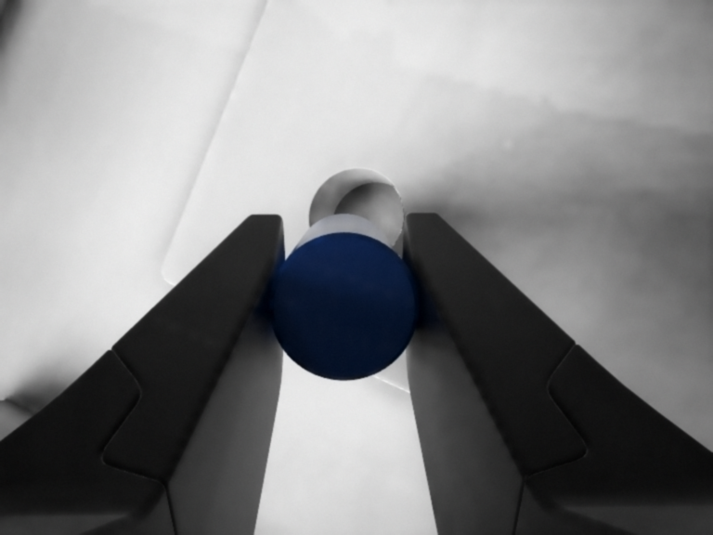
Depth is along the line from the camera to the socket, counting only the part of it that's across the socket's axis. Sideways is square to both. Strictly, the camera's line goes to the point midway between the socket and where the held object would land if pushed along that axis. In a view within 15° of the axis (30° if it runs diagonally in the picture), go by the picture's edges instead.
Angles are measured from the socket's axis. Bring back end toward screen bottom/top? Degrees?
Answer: Toward screen top, 4°

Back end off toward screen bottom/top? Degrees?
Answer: Toward screen bottom, 4°

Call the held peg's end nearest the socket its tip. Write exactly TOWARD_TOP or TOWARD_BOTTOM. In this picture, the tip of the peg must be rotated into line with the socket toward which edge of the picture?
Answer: TOWARD_BOTTOM

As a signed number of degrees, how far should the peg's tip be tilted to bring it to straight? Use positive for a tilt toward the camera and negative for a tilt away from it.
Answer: +19°

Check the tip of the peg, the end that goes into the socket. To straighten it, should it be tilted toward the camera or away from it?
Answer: Toward the camera

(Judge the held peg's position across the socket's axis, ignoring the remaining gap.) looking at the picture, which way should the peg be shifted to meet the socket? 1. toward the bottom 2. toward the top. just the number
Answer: 2

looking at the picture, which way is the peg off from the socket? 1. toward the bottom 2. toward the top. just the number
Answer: 1
